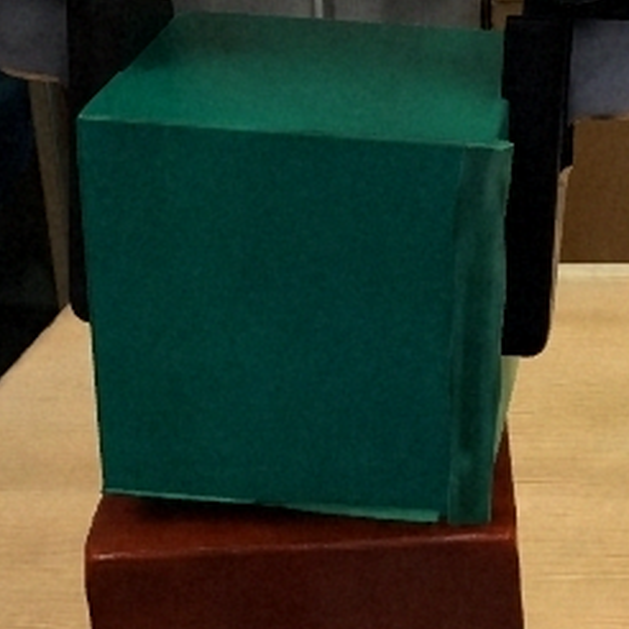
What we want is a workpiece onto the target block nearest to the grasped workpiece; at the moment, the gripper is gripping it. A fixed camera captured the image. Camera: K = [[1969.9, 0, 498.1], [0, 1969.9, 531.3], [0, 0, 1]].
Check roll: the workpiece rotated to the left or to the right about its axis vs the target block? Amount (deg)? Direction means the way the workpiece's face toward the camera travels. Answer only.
Left, 8°
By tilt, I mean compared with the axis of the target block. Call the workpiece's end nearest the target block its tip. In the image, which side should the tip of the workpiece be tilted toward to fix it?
Right
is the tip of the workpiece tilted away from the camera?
yes
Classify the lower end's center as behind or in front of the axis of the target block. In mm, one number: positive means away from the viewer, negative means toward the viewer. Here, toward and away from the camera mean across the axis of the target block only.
0.8
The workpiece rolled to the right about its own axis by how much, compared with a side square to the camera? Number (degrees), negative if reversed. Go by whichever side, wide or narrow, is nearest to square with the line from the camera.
-11
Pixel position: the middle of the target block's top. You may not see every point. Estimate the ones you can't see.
x=309, y=451
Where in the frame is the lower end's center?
x=327, y=426
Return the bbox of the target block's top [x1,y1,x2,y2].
[74, 365, 519, 555]
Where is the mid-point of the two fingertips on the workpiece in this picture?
x=316, y=344
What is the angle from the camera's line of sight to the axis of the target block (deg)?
66°
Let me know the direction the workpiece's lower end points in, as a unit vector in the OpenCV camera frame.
[-0.03, 0.87, 0.50]
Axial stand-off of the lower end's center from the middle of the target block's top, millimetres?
2.8 mm
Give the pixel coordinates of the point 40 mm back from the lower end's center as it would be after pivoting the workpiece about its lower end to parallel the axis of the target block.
x=299, y=107
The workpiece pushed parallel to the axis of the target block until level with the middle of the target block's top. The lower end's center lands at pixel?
x=329, y=447
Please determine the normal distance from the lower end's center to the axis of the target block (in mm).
2.6 mm
